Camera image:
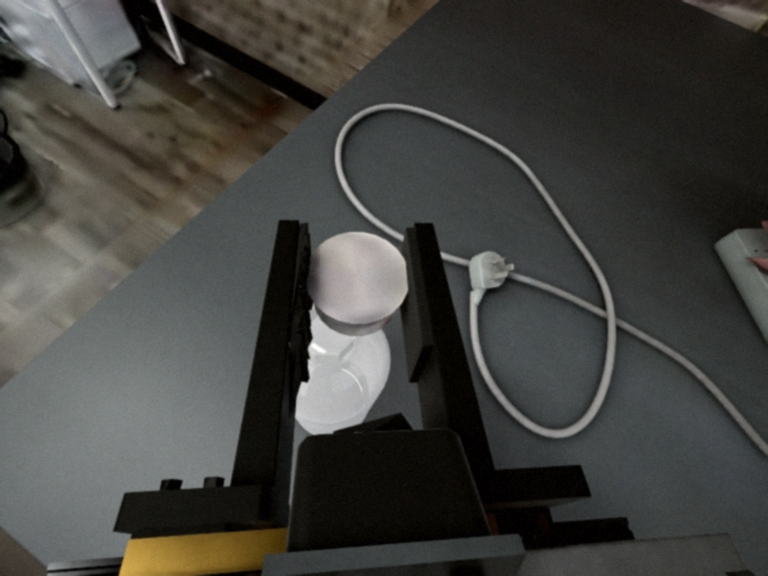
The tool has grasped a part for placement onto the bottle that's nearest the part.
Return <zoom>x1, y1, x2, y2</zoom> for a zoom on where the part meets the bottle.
<zoom>270, 210, 440, 380</zoom>
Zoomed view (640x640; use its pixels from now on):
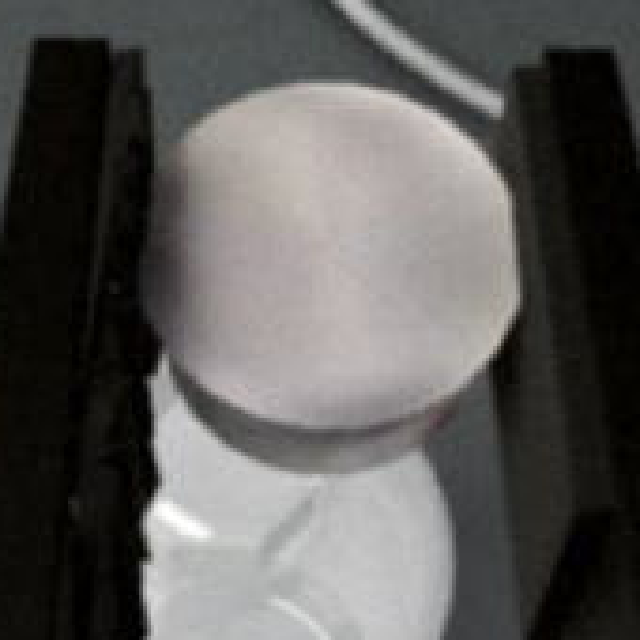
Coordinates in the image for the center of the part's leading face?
(324, 324)
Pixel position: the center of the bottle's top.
(214, 443)
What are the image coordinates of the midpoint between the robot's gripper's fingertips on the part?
(325, 157)
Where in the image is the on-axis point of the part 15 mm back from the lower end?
(330, 253)
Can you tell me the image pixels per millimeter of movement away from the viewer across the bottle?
8.0
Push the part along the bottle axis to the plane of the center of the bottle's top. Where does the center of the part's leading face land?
(311, 434)
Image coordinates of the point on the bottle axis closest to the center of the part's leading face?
(207, 333)
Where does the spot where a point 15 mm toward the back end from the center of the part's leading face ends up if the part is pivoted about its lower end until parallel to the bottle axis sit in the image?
(331, 255)
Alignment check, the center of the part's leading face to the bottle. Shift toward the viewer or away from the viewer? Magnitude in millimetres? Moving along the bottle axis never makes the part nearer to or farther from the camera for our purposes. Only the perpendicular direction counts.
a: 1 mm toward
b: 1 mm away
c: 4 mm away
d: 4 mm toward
a
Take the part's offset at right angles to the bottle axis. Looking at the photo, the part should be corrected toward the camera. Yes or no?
Yes
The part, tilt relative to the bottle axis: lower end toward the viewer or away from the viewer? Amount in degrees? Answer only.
toward, 1°
